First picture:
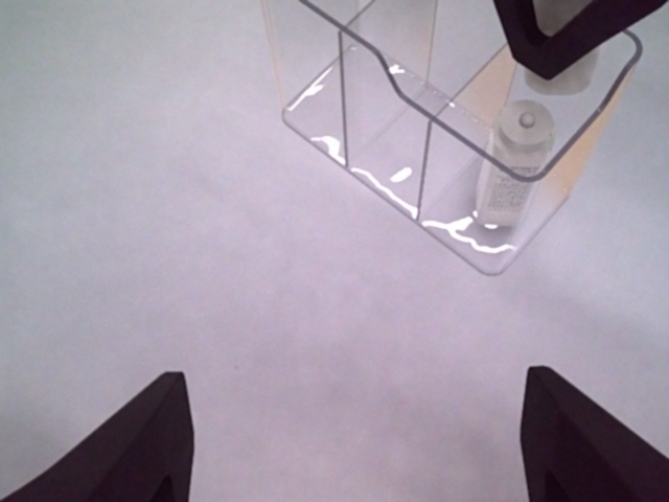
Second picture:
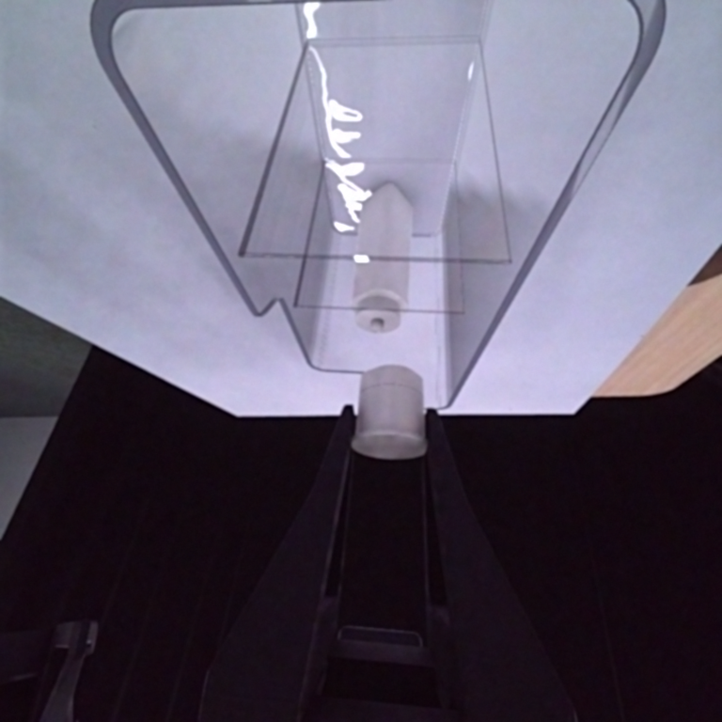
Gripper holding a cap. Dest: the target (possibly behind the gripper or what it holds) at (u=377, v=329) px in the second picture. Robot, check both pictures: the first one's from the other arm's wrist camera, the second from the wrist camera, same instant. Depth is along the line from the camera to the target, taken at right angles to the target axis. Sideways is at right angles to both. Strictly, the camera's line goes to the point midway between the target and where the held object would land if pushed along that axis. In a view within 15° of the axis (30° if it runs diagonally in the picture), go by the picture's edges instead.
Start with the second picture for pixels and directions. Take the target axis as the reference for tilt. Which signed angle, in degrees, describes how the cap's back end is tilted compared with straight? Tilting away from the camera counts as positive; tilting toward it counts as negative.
-6.3°
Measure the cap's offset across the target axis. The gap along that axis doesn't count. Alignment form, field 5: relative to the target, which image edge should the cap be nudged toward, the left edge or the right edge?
Left edge
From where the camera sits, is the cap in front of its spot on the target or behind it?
behind
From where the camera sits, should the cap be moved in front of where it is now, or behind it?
in front
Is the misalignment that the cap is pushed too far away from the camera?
Yes
